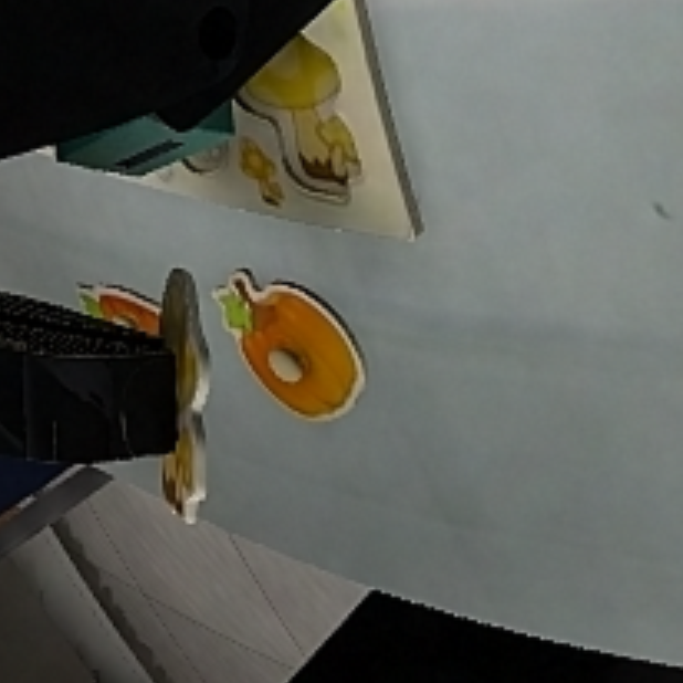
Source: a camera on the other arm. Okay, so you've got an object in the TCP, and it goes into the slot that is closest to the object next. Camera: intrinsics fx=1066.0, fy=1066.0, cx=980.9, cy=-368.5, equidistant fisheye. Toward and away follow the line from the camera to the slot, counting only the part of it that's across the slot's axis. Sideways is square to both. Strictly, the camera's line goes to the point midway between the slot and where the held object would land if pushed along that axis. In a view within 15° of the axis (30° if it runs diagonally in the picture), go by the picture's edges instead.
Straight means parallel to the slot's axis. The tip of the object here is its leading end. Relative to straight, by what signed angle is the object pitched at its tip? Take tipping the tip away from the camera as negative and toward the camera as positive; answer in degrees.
-13°
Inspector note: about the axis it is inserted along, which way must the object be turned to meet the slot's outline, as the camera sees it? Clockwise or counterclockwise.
clockwise
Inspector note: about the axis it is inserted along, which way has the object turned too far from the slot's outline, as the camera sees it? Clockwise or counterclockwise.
counterclockwise
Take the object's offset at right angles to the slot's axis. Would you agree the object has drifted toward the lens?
No
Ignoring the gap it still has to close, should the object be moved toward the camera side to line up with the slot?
Yes
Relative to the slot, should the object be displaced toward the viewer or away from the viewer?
Toward the viewer
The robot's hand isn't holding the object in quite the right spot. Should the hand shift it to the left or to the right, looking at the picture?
It should shift it to the left.
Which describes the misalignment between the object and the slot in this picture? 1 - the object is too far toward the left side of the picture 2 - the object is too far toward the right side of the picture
2
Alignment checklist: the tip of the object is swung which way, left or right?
right
